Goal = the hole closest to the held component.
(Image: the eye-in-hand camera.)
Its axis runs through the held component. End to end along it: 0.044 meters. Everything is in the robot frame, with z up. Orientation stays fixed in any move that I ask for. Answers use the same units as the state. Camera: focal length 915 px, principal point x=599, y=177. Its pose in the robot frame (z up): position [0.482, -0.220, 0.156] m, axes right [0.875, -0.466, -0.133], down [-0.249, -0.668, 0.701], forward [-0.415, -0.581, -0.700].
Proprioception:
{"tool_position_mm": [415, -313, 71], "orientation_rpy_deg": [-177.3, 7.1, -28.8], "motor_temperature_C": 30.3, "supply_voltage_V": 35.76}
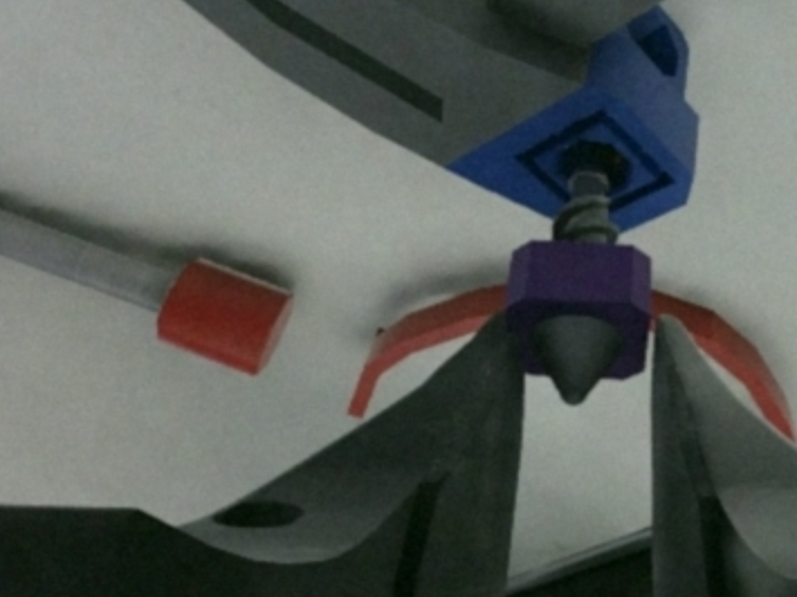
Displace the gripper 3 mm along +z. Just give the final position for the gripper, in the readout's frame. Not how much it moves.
[415, -313, 74]

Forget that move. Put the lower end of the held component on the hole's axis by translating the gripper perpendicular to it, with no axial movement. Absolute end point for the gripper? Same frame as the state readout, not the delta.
[416, -313, 71]

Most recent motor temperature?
30.3 C
